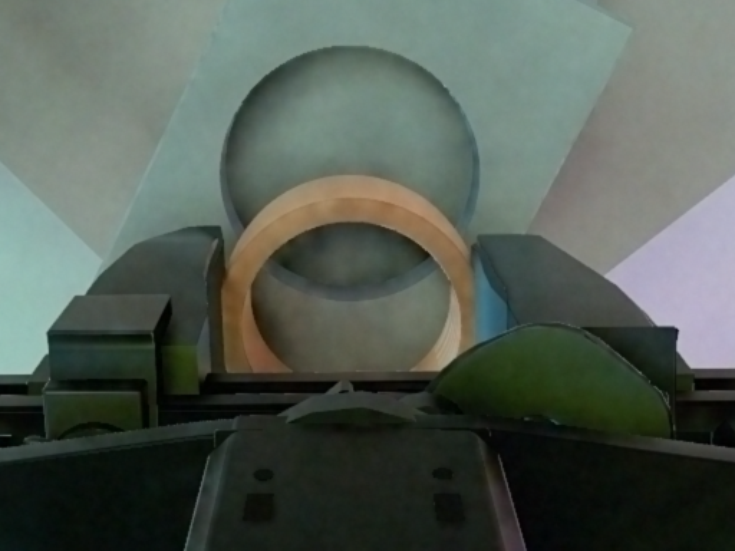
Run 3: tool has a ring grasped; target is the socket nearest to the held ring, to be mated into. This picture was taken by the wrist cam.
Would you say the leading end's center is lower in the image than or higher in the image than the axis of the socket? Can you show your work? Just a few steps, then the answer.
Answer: Leading end at [350, 294], socket at [349, 175]
Gap along the axis ≈ 1.6 mm
Pushed straight in, it lands at [349, 291]
Its miss has a component of 116.3 px down in the image
Scale that way ≈ 6.05 px/mm
Offset = 116.3 / 6.05 = 19.2 mm
=> Lower

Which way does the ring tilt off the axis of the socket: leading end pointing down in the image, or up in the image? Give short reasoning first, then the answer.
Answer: Leading end at [350, 294]
10 mm back along its center line: [350, 316]
If it were straight, that would be at [350, 313]
The difference has a component of 3.1 px down in the image
At about 6.35 px/mm, that's 3.1 / 6.35 = 0.5 mm
Its rear end leans asin(0.5 / 10) = 3° that way, so its leading end points up in the image
=> Up

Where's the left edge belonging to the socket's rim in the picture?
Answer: [219, 174]

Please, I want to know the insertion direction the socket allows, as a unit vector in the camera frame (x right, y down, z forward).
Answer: [0.04, -0.14, 0.99]

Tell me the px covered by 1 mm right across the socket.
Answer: 6.2

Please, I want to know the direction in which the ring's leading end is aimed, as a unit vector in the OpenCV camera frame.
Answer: [0.04, -0.19, 0.98]

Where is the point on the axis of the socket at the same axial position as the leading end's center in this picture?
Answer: [349, 177]

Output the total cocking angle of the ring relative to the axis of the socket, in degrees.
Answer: 3 deg
